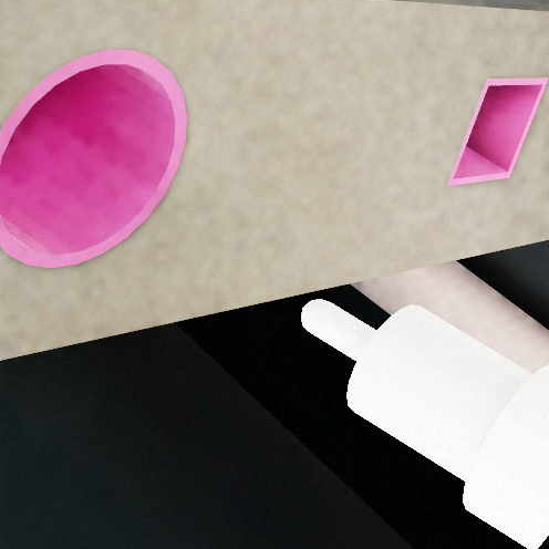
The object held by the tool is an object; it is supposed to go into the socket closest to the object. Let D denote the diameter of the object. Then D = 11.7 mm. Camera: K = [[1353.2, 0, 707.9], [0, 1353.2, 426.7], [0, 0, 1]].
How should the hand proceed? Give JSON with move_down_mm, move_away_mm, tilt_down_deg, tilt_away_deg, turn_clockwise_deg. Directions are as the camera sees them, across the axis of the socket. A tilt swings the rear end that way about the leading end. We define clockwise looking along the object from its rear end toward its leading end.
{"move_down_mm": 0.0, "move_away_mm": -4.4, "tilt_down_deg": 3, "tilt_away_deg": -4, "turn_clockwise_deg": 0}
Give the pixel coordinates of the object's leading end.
[305, 308]
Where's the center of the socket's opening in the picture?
[91, 162]
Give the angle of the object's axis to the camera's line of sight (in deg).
64
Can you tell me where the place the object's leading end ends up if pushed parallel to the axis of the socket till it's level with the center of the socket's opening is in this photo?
[125, 185]
